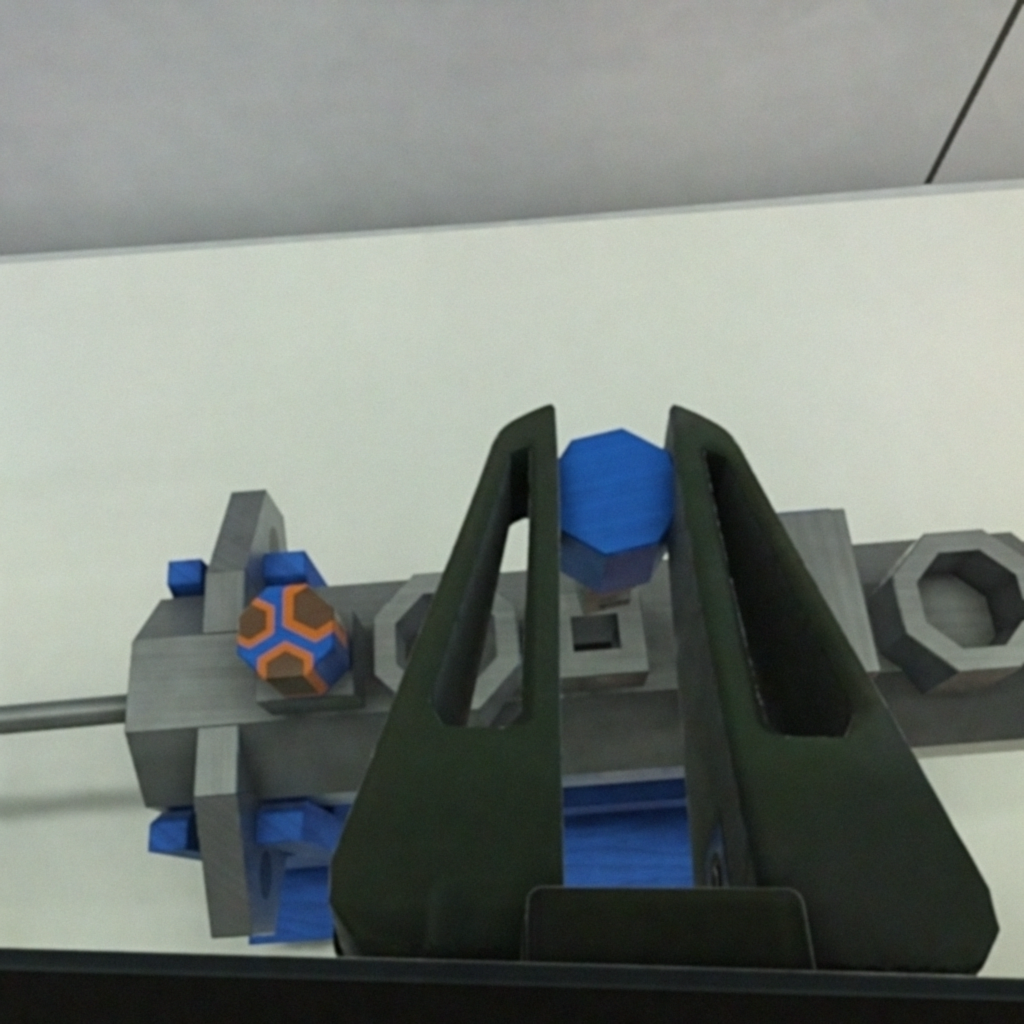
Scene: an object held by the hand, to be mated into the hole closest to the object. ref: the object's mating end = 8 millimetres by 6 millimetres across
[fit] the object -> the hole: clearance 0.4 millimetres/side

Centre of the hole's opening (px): [595, 632]
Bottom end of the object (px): [601, 592]
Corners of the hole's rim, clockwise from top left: [569, 616], [617, 612], [621, 648], [573, 652]
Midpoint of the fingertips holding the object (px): [610, 441]
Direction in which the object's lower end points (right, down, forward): [0.05, 0.38, 0.93]
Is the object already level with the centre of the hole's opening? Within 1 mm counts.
No
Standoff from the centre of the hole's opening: 20.8 mm
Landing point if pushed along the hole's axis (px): [596, 628]
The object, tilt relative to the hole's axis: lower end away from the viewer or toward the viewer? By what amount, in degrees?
0.8 deg away
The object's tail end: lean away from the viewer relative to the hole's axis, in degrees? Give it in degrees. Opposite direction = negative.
-0.8
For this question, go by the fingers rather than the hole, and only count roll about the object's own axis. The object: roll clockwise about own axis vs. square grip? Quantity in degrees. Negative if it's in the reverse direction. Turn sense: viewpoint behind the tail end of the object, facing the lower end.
-14.7
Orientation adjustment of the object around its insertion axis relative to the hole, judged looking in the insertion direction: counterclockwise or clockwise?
clockwise
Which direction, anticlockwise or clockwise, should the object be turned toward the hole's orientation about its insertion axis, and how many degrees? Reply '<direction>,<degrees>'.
clockwise,9.1
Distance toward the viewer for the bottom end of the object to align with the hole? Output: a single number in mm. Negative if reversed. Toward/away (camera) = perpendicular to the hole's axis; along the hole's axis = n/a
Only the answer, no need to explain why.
0.7
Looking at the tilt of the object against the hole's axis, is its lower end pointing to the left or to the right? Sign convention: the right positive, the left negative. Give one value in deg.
0.7
